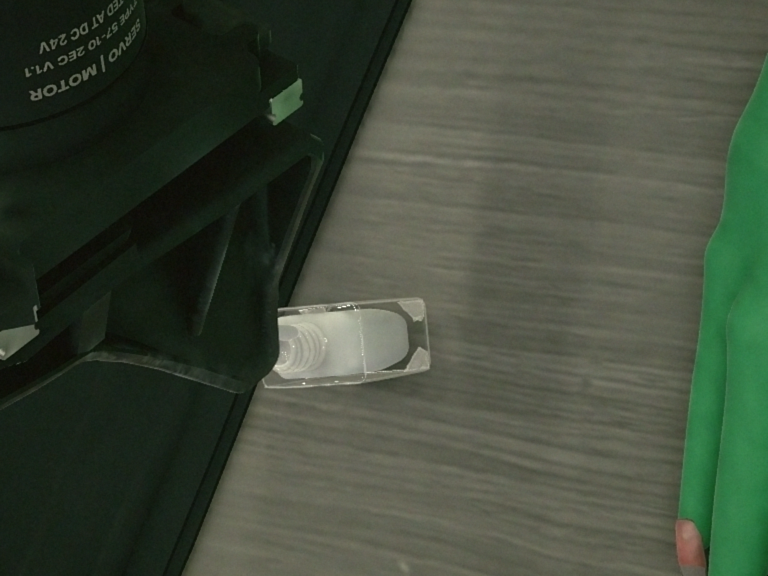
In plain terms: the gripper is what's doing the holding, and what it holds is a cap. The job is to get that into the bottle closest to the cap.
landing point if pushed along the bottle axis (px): [297, 333]
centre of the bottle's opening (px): [278, 350]
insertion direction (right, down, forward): [0.55, -0.05, 0.83]

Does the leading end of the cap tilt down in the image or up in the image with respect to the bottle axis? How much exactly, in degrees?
down, 6°

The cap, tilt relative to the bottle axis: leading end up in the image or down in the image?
down

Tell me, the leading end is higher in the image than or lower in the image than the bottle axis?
higher

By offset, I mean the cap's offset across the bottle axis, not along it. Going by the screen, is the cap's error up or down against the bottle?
The error is up on the screen.
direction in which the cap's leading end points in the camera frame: [0.54, 0.05, 0.84]

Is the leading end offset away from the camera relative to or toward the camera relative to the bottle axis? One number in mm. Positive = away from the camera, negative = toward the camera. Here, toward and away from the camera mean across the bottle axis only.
-6.4

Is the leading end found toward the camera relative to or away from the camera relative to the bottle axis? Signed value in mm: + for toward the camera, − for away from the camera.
6.4
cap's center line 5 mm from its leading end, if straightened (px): [283, 334]
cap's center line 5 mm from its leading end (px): [284, 332]

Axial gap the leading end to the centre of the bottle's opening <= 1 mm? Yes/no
yes
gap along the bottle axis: 0.6 mm
